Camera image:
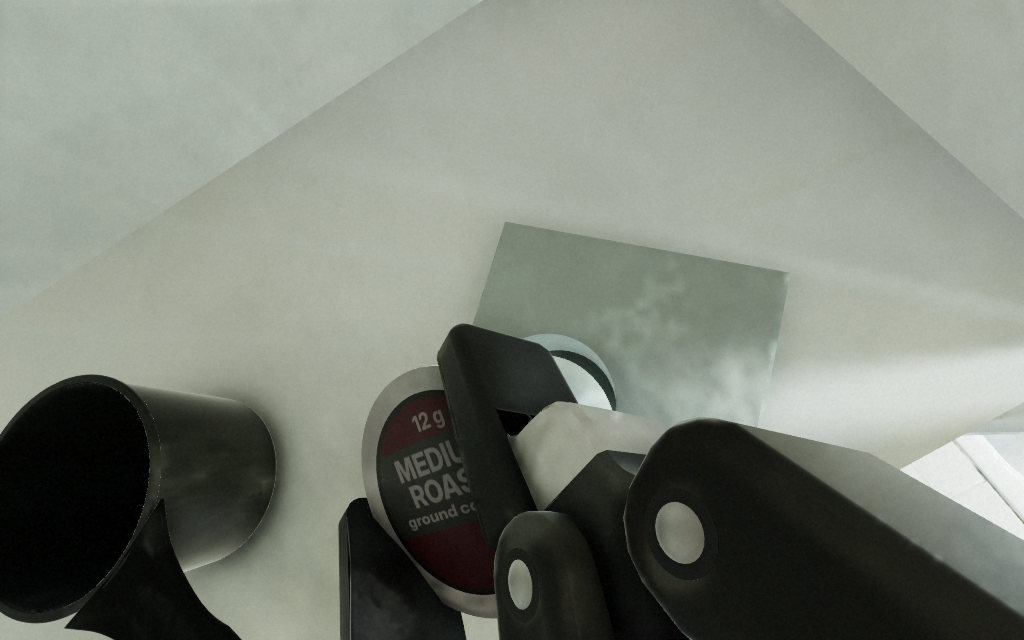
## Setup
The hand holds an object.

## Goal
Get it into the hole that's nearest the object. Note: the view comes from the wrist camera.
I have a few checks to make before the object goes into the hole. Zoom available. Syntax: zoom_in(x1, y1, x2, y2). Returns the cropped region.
zoom_in(320, 220, 690, 590)
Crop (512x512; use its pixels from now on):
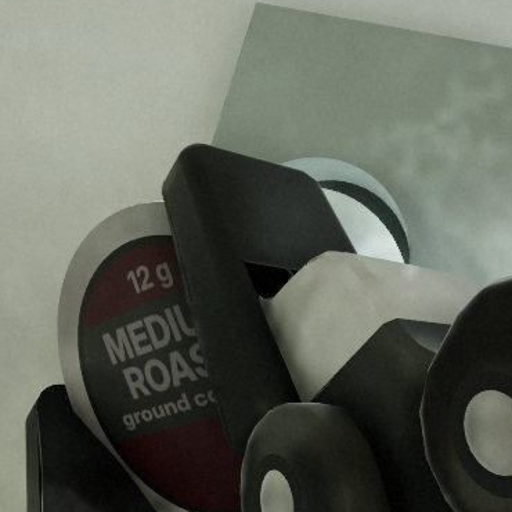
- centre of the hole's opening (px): [310, 251]
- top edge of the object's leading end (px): [305, 185]
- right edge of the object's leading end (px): [411, 284]
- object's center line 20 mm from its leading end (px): [271, 311]
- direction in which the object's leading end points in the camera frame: [0.51, -0.13, 0.85]
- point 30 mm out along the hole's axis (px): [283, 237]
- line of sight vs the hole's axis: 9.9 deg
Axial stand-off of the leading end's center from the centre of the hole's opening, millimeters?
Can't tell exactly when looking along the axis: roughly 0 to 13 mm. A look from the side would settle it.
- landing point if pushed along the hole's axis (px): [328, 277]
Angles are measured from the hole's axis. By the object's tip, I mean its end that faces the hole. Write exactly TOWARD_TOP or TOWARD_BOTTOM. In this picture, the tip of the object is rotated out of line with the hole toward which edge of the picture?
TOWARD_TOP
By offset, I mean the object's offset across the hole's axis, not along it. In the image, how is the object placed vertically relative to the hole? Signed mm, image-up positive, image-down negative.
-5.4 mm
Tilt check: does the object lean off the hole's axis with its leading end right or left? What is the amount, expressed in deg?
19.0 deg right
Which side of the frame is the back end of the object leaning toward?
Left
